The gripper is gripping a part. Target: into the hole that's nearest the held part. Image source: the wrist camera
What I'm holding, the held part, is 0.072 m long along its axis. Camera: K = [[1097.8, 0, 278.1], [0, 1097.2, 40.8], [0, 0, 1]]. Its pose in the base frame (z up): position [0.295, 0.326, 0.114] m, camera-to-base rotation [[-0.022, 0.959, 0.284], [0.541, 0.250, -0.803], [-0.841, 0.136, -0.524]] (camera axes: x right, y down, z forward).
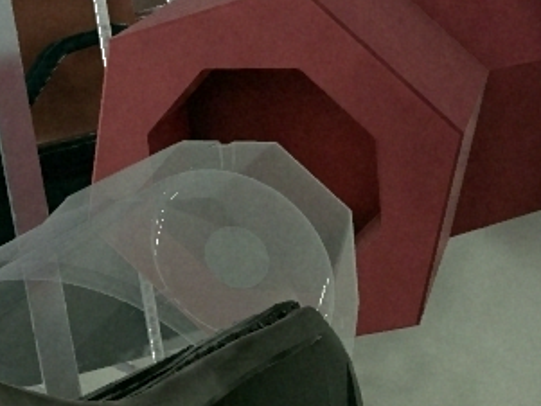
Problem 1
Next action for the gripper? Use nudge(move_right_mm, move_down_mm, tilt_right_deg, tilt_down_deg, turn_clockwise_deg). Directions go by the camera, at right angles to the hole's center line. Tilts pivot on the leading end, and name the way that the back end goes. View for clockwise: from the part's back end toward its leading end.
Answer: nudge(-5.9, -0.2, 0, 0, 0)
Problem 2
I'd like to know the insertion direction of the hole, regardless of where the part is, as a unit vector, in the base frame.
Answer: [0.00, -0.65, -0.76]
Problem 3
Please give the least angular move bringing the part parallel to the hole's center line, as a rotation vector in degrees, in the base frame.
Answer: [0, 0, 0]
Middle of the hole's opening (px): (261, 182)
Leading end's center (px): (241, 251)
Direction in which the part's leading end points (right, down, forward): [0.28, -0.26, 0.92]
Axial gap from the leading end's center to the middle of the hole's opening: 31.7 mm
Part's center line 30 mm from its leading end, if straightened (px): (182, 331)
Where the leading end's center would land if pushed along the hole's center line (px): (288, 186)
